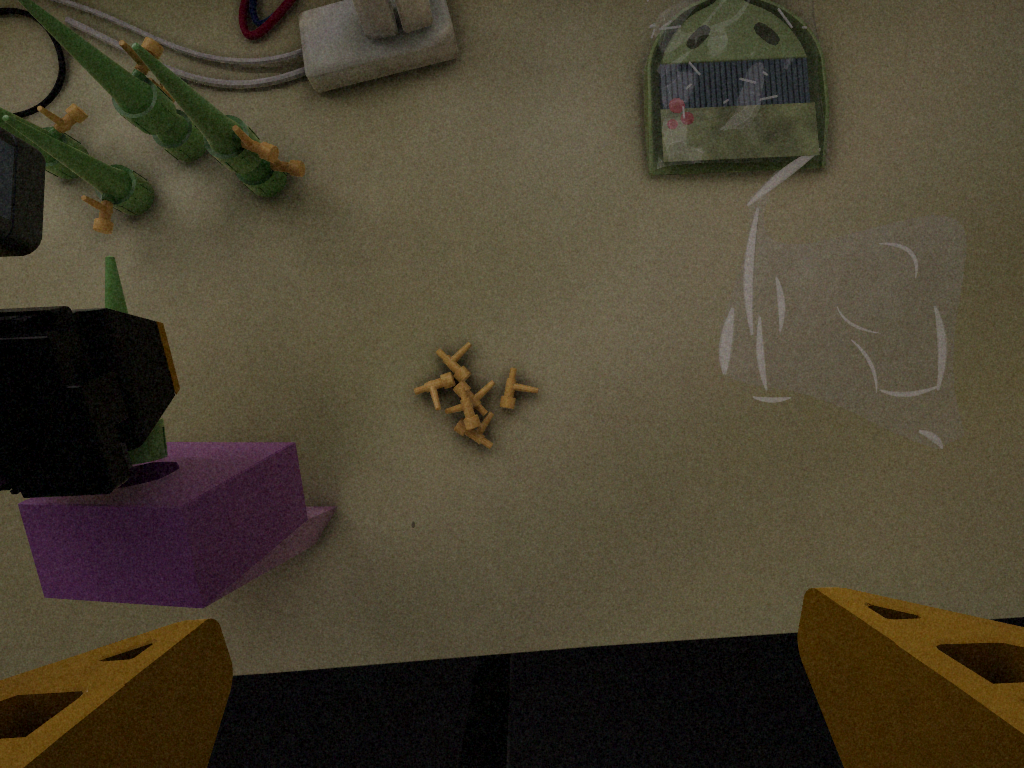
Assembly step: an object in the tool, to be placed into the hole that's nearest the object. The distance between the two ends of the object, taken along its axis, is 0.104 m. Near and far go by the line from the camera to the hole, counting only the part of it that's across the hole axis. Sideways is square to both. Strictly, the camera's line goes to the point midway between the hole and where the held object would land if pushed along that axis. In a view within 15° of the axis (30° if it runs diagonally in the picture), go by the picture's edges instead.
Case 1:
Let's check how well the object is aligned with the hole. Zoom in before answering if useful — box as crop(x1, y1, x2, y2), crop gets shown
crop(0, 310, 290, 600)
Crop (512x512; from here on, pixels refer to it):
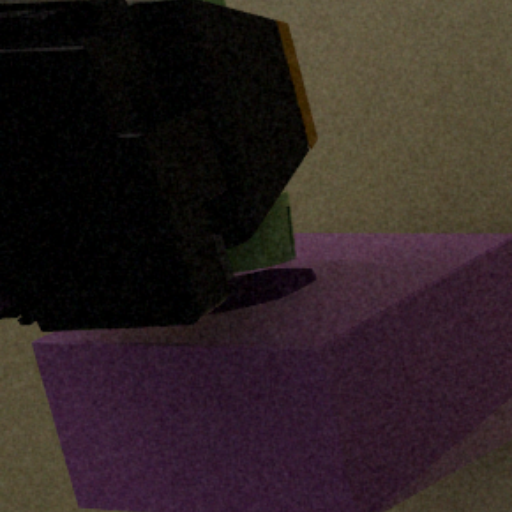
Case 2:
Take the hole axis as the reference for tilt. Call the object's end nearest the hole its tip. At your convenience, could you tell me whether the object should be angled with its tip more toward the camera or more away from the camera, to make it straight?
Away
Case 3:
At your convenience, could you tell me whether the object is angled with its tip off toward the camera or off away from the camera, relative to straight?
Toward
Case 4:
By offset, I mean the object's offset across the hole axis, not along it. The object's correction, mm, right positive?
1 mm
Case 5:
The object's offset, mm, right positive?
-1 mm
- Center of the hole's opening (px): (247, 289)
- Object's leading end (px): (236, 265)
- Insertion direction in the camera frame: [0.07, 0.97, 0.22]
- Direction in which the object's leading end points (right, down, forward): [0.06, 1.00, 0.07]
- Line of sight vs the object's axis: 82°
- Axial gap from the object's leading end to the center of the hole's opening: 9 mm
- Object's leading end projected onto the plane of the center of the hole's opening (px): (242, 293)
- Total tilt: 8°
